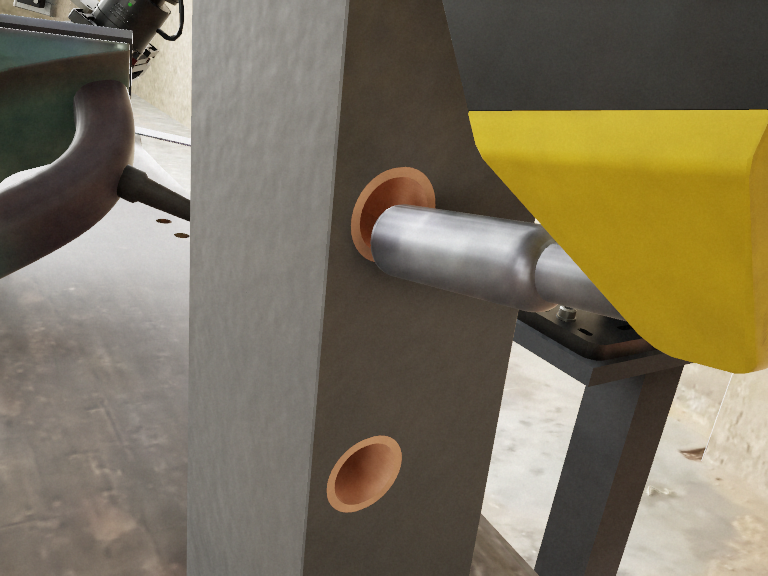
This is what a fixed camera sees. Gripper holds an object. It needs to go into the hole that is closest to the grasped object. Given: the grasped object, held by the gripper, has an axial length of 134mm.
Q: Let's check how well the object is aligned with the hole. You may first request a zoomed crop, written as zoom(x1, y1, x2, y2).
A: zoom(310, 110, 670, 470)
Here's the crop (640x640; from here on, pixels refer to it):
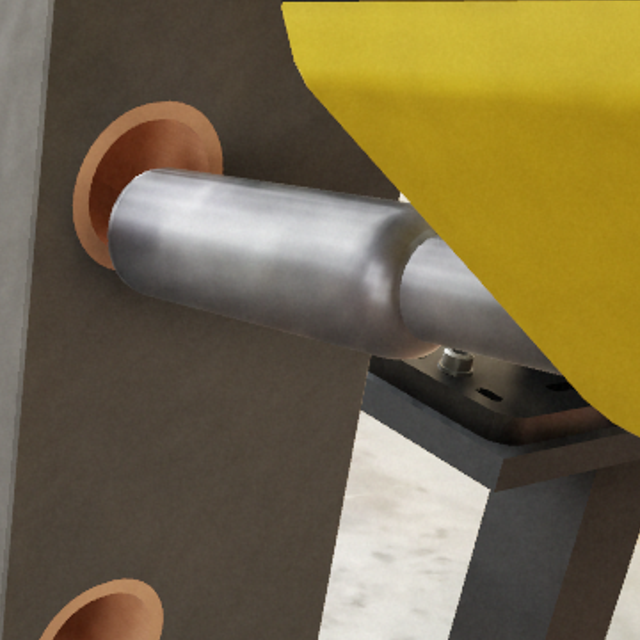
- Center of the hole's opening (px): [150, 188]
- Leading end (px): [155, 231]
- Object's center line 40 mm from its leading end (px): [445, 287]
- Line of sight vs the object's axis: 39.4°
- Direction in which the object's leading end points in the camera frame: [-0.61, -0.17, 0.77]
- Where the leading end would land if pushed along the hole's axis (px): [143, 224]
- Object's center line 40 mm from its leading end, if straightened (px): [424, 385]
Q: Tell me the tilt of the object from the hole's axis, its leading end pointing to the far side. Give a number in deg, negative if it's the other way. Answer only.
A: +4.5
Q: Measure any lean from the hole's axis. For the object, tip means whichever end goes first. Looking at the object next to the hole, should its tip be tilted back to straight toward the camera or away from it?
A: Its tip should be tilted back toward the camera.
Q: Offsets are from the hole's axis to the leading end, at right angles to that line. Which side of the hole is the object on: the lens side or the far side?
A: the far side
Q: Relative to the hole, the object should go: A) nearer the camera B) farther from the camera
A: A
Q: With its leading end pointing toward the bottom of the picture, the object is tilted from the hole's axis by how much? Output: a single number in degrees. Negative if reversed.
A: +11.9
